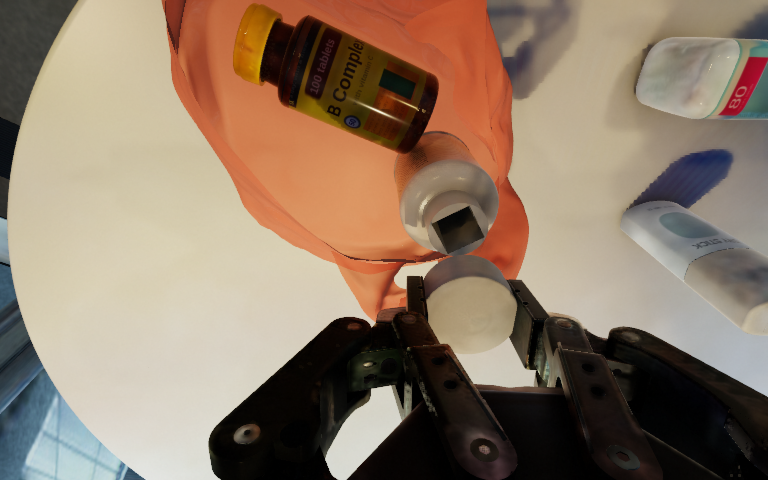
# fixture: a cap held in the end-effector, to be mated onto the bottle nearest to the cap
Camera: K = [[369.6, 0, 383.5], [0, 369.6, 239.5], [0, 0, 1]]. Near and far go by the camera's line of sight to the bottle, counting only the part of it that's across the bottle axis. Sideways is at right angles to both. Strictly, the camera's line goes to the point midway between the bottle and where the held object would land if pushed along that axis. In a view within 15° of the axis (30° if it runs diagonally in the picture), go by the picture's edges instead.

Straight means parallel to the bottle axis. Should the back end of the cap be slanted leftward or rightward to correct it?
It should be slanted rightward.

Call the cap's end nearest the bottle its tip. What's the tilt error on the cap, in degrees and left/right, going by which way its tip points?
2.7° right

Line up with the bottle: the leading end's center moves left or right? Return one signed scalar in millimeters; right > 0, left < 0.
8.4

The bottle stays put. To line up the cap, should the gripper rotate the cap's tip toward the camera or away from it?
Rotate the tip 6.7° toward the camera.

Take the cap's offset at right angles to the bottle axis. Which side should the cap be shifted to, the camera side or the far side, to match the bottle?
The camera side, 10.6 mm.

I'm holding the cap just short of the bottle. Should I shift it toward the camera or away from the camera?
I should shift it toward the camera.
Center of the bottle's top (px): (458,230)
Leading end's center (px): (463,292)
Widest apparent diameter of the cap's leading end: 86 px
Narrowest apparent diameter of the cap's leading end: 70 px
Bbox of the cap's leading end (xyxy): [421, 254, 506, 325]
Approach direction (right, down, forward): [-0.04, -0.51, 0.86]
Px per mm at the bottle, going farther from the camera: 1.7
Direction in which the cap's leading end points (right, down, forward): [0.05, -0.43, 0.90]
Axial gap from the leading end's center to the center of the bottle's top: 33.5 mm
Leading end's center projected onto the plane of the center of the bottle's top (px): (449,252)
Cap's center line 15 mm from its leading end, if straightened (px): (470,314)
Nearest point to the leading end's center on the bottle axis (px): (474,268)
